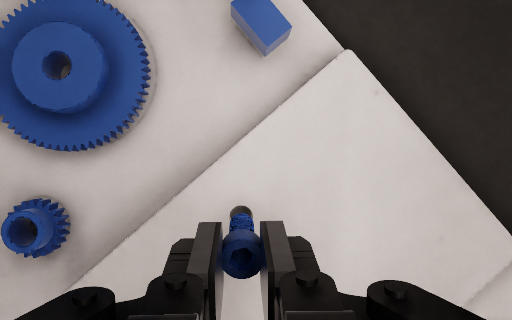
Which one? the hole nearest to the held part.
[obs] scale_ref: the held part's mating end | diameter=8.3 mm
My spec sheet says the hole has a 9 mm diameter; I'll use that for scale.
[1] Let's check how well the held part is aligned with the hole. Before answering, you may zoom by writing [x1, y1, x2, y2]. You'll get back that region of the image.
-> [200, 170, 300, 270]
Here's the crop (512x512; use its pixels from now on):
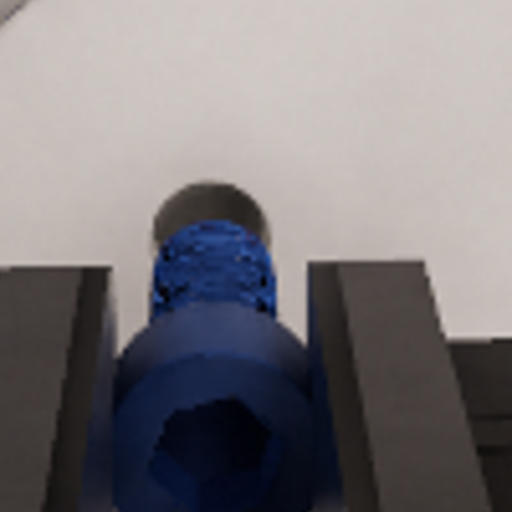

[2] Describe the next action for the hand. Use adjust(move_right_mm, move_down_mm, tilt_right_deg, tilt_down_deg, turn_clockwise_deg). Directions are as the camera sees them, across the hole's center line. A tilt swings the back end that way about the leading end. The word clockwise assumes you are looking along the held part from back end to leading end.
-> adjust(0.0, -0.2, 1, -16, 0)
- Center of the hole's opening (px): [209, 241]
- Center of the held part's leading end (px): [213, 275]
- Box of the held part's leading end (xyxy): [151, 217, 275, 333]
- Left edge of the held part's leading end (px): [150, 275]
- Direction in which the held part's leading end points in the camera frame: [-0.02, -0.25, 0.97]
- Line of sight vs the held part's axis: 22°

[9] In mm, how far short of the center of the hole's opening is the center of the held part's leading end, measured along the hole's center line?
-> Can't tell exactly from nearly end-on: roughly 18 to 39 mm. A look from the side would help.
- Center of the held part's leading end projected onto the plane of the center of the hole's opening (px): [209, 244]
